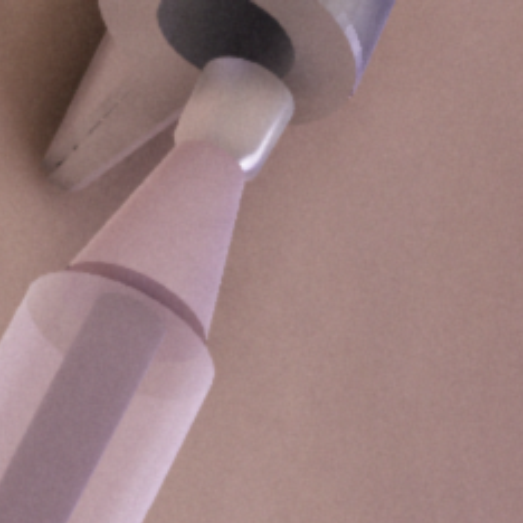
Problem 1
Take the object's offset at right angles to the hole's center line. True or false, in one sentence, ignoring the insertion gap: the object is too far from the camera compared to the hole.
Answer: True, it is too far from the camera.
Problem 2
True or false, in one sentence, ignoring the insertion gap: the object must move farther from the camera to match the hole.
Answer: False, it must not move farther from the camera.
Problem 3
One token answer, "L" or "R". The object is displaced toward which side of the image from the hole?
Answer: R
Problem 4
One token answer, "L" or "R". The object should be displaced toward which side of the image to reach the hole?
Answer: L
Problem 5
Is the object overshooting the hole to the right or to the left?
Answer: right
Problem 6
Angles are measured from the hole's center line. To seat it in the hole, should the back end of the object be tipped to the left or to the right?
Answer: right
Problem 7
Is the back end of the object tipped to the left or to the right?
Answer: left
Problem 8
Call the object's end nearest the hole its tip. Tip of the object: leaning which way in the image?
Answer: Right
